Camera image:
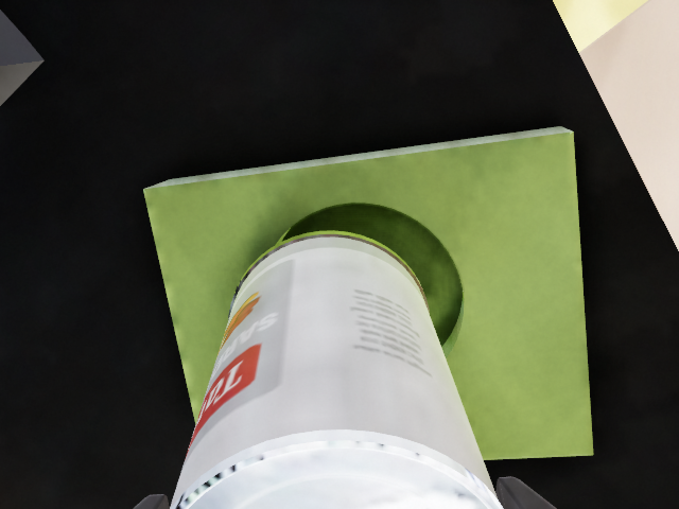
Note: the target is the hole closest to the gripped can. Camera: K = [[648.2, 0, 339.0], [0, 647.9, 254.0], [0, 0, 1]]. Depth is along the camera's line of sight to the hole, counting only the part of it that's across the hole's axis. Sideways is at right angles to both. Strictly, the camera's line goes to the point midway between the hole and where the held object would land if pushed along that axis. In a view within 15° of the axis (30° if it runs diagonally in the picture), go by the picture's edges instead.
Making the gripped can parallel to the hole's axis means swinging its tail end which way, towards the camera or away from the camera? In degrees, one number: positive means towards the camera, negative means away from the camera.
0
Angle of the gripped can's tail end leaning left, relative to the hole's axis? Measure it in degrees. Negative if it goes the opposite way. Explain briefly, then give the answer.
Leading end at [329, 325]
50 mm back along its center line: [332, 438]
If it were straight, that would be at [285, 419]
The difference has a component of 50.9 px right
At about 5.18 px/mm, that's 50.9 / 5.18 = 9.8 mm
Its tail end leans asin(9.8 / 50) = 11° that way, so its leading end points left
=> -11
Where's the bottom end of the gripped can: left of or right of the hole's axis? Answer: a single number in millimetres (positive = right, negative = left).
-5.1
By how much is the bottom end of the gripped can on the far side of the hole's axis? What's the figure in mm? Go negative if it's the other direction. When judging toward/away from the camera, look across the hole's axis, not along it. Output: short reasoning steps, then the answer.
Leading end at [329, 325], hole at [359, 304]
Gap along the axis ≈ 5.4 mm
Pushed straight in, it lands at [332, 318]
Its miss has a component of 23.8 px away from the camera
Scale that way ≈ 3.41 px/mm
Offset = 23.8 / 3.41 = 7.0 mm
=> +7.0
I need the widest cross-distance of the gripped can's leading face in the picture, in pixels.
199 px
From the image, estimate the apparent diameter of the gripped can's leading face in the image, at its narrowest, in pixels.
180 px
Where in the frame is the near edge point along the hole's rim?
[399, 211]
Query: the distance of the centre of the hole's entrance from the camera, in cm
17.6 cm
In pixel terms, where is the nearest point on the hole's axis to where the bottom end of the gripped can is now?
[356, 310]
